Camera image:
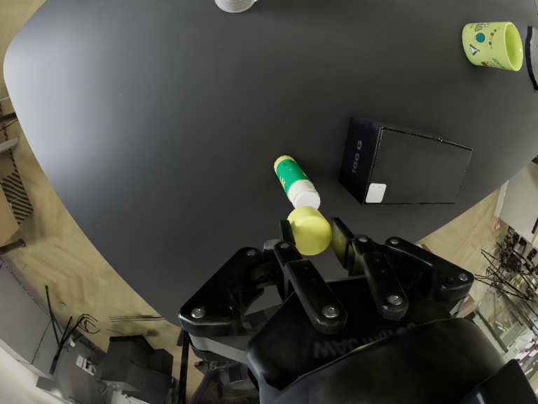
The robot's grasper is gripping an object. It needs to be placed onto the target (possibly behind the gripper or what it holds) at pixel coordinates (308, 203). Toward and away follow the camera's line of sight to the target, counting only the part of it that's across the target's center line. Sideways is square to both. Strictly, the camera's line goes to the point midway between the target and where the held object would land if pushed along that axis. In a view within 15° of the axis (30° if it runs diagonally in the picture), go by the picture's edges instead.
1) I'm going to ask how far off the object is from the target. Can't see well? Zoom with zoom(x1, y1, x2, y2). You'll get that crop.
zoom(250, 160, 350, 260)
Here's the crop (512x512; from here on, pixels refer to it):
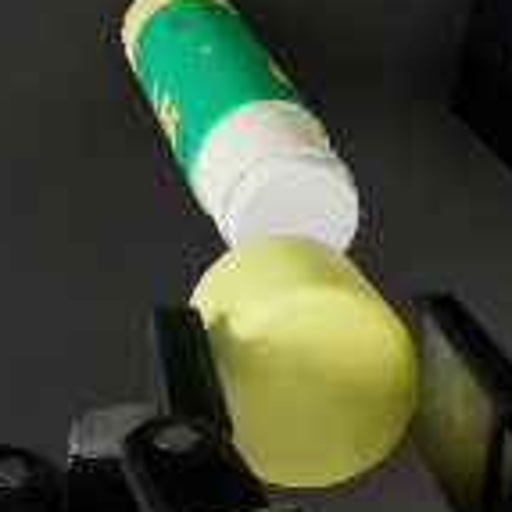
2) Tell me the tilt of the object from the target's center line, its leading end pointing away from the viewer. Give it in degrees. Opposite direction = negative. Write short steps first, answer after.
If it were straight, the object would be seen about 37° from end-on
It's seen about 21° from end-on
Its tail end leans 37 - 21 = 16° toward the viewer, so its leading end points away from the viewer
=> 16
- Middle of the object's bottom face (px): (280, 326)
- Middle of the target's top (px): (297, 224)
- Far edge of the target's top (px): (323, 272)
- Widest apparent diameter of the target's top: 133 px
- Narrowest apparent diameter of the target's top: 111 px
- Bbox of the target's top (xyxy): [232, 164, 361, 282]
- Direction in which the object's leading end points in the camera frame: [-0.03, -0.23, 0.97]
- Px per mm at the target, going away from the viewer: 4.5
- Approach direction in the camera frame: [-0.14, -0.46, 0.87]
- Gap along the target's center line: 32.2 mm
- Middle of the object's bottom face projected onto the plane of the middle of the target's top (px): (232, 231)
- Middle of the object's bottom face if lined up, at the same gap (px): (353, 317)
